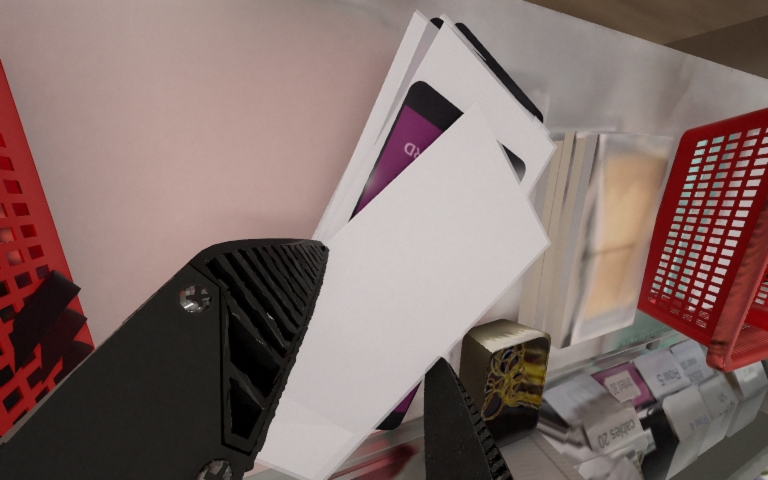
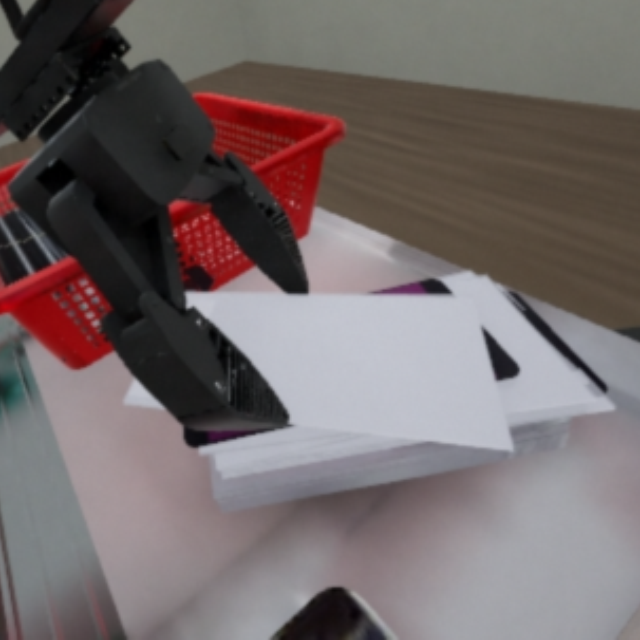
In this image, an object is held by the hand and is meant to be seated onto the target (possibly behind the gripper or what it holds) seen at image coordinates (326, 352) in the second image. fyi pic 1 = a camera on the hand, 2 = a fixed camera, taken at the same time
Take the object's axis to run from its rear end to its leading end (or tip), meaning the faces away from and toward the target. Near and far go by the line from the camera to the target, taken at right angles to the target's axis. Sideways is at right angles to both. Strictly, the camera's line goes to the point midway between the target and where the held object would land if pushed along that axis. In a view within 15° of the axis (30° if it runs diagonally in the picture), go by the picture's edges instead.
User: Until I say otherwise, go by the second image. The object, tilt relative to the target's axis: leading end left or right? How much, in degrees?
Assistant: Right, 1°
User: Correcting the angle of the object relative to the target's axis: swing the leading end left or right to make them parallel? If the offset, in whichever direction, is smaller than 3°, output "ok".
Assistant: ok
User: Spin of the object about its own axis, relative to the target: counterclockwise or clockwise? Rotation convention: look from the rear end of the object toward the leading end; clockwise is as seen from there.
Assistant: Clockwise
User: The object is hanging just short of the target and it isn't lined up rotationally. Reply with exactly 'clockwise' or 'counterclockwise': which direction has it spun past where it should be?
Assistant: clockwise
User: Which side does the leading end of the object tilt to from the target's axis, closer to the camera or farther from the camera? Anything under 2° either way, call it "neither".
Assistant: neither
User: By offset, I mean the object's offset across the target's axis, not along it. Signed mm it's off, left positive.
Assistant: 14.0 mm
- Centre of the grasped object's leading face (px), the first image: (390, 309)
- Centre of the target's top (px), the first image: (405, 282)
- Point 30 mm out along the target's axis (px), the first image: (439, 312)
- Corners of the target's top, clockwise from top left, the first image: (416, 73), (530, 165), (397, 431), (256, 421)
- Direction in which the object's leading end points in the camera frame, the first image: [-0.34, -0.24, 0.91]
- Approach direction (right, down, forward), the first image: [-0.34, -0.22, 0.91]
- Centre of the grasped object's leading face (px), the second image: (299, 350)
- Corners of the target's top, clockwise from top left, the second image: (177, 336), (438, 276), (527, 373), (183, 449)
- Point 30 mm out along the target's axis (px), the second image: (322, 310)
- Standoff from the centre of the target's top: 3.1 mm
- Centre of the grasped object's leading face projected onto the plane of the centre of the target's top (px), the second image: (300, 354)
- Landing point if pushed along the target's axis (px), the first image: (388, 306)
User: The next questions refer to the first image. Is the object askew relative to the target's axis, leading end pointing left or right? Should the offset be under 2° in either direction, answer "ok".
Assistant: ok
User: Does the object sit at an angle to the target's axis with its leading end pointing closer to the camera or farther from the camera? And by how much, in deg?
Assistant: Closer, 1°
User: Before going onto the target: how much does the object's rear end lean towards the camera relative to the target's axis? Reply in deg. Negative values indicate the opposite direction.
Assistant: -1
